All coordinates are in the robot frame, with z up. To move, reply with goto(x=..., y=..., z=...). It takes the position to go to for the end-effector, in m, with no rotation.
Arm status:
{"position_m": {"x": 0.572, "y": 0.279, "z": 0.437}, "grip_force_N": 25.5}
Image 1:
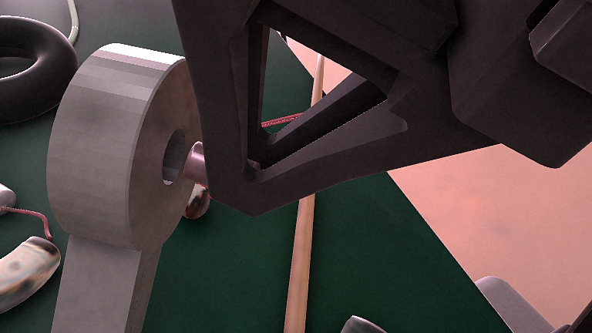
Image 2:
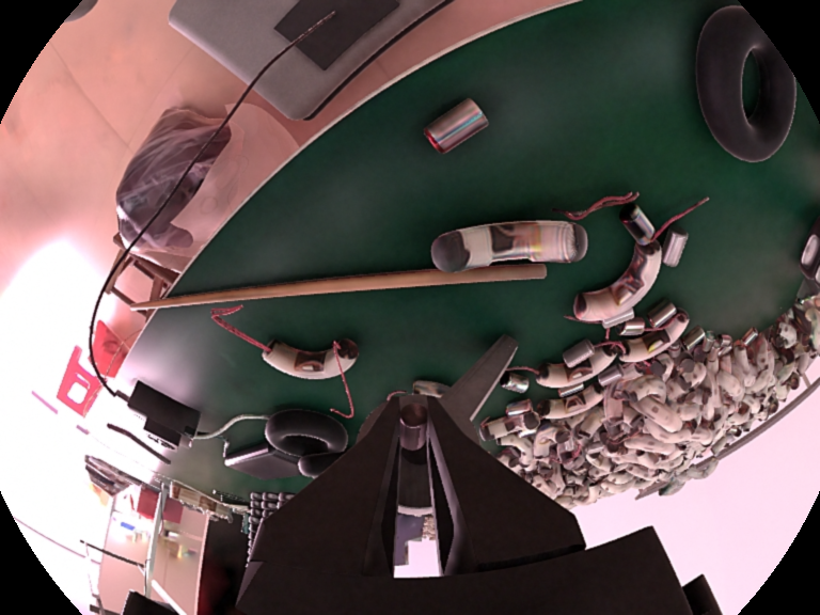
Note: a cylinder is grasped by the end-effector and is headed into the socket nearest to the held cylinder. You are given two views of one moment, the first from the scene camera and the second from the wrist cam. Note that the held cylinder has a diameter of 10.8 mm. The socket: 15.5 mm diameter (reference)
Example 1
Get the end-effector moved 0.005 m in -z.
goto(x=0.572, y=0.279, z=0.432)

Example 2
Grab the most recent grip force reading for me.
25.5 N
